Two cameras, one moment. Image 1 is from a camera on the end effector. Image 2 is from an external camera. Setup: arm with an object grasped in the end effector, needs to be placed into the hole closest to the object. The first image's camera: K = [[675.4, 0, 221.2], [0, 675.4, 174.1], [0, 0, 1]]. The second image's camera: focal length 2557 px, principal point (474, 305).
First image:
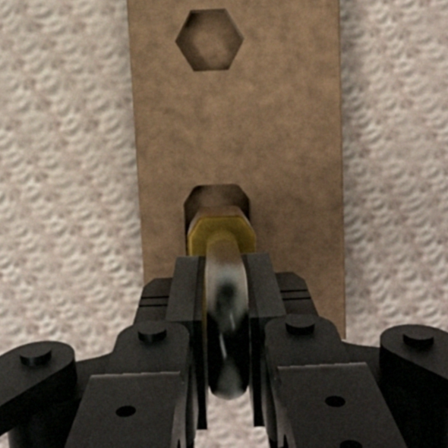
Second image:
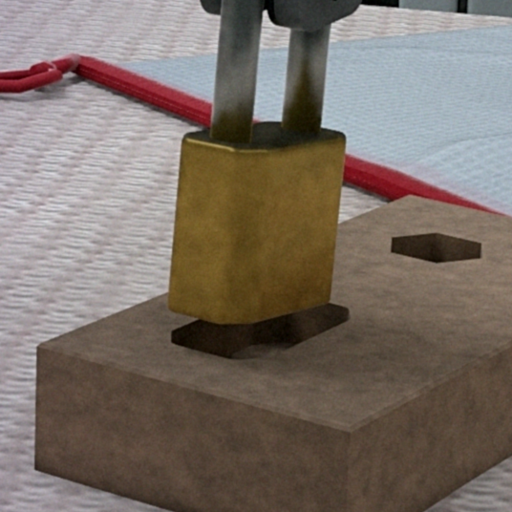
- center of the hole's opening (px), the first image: (218, 243)
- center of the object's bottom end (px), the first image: (220, 261)
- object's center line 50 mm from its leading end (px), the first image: (223, 297)
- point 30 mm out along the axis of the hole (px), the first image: (221, 269)
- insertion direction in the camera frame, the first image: [-0.03, -0.14, 0.99]
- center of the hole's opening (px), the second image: (262, 325)
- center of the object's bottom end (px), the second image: (250, 304)
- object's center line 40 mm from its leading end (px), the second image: (270, 87)
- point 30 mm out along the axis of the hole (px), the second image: (269, 167)
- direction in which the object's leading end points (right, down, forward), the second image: [-0.11, 0.97, 0.23]
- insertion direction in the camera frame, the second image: [-0.07, 0.95, 0.31]
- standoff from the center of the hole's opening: 5.2 mm
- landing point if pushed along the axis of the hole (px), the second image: (249, 331)
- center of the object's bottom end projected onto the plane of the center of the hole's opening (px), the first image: (220, 257)

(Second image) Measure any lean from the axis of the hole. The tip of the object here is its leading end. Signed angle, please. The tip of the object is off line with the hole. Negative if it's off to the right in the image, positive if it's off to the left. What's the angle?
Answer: 3°

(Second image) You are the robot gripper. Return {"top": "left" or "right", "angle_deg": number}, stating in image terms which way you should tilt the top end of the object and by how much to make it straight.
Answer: {"top": "left", "angle_deg": 3}

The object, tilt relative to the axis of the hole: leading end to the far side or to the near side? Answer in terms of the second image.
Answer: near side

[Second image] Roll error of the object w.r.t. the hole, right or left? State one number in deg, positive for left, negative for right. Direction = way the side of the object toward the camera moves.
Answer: 1

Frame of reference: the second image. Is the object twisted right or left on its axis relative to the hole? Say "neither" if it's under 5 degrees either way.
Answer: neither

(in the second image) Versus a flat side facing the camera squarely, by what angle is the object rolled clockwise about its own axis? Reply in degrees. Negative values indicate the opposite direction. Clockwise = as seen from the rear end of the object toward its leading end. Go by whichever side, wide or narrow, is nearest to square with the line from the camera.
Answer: 34

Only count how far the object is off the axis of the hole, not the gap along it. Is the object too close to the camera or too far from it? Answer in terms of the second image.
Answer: Too close

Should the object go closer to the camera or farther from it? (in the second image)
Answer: Farther
